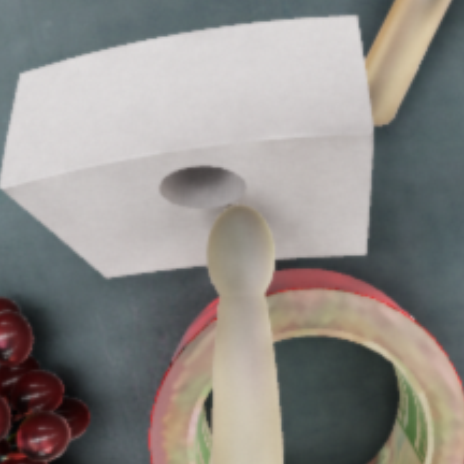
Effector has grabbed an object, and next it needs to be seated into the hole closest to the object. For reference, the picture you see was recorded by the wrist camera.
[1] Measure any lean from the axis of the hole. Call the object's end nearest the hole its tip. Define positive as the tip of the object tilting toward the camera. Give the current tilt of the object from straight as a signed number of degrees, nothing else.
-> 15
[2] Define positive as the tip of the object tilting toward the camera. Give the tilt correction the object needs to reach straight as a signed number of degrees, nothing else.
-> -15
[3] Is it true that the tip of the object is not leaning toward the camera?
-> No
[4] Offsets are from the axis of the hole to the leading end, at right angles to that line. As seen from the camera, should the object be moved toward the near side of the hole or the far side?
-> near
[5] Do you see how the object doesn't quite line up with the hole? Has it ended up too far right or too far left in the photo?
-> It's ended up too far right.
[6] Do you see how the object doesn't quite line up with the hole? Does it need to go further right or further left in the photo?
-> It needs to go further left.
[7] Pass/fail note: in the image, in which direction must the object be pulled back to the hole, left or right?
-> Left
